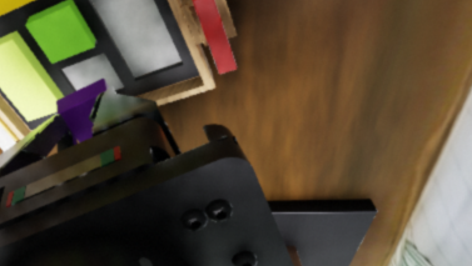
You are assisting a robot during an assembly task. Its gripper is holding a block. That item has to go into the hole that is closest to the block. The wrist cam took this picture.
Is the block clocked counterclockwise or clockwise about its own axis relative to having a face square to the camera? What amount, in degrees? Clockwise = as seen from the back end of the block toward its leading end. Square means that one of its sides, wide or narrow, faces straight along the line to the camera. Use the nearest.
counterclockwise, 20.5 deg

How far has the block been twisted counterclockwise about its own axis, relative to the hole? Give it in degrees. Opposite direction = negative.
-0.4

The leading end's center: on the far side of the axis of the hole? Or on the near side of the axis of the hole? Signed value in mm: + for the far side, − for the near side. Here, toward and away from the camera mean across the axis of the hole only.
-7

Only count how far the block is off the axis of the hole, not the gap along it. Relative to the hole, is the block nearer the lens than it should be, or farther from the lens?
Nearer

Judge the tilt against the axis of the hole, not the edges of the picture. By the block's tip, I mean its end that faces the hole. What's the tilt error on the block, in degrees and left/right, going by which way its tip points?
10.7° left

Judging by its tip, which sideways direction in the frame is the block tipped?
Left
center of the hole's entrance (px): [92, 80]
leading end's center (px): [91, 106]
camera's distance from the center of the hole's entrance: 22.6 cm
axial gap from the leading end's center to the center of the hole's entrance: 30 mm
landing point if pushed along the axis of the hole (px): [96, 71]
